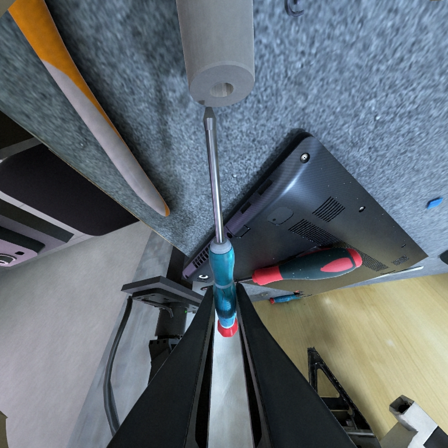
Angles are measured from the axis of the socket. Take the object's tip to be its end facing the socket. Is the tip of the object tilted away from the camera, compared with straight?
No
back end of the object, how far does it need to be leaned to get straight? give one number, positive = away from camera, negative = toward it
-11°
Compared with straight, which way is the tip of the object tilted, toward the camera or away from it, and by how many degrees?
Toward the camera, 11°
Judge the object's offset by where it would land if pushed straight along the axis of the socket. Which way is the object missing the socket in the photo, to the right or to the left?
It's missing it to the left.
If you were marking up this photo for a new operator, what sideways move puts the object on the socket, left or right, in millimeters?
Right, 4 mm
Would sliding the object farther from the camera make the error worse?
Yes
